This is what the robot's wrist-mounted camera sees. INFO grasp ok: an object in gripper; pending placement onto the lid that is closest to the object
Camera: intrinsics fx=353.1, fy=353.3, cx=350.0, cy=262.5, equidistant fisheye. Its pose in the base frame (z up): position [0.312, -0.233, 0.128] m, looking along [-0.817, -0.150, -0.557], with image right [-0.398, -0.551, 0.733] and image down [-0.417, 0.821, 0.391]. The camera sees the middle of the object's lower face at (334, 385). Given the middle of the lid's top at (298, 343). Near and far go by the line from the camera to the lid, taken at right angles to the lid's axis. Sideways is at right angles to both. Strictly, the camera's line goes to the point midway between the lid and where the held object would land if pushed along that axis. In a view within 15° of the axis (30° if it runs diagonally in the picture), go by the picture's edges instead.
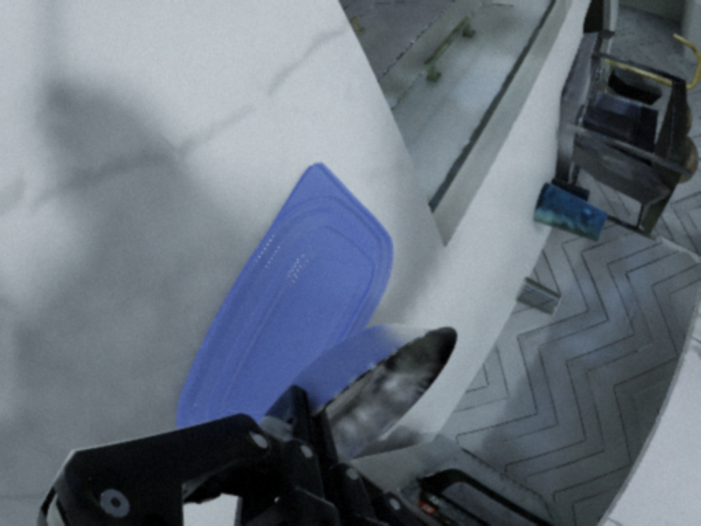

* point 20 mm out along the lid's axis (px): (324, 363)
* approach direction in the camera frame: [-0.73, -0.39, 0.56]
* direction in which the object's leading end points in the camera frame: [-0.62, -0.57, 0.54]
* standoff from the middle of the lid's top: 23.4 mm
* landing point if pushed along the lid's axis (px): (306, 363)

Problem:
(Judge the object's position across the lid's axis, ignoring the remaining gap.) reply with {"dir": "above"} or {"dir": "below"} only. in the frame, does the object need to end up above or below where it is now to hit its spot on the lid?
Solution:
{"dir": "above"}

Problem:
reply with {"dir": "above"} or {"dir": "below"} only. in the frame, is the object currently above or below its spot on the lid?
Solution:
{"dir": "below"}

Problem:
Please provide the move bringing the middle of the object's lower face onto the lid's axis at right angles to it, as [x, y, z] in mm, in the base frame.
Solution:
[18.5, -9.2, 0.0]

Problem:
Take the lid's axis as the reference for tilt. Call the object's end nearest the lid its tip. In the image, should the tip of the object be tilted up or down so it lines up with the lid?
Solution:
down

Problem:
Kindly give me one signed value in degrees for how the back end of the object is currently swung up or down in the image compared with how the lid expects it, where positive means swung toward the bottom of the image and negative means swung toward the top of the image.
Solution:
+11.1°

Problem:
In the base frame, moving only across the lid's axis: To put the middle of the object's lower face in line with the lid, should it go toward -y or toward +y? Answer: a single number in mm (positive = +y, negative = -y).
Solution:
-9.2

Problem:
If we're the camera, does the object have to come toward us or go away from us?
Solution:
toward us

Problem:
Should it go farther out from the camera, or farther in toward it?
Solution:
Farther in toward the camera, 19.7 mm.

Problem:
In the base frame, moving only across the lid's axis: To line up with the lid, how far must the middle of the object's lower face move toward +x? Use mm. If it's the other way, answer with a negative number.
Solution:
18.5

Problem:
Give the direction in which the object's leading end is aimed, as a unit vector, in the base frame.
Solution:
[0.04, -0.20, -0.98]

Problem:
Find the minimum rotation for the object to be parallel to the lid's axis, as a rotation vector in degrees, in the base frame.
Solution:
[12, 3, 0]
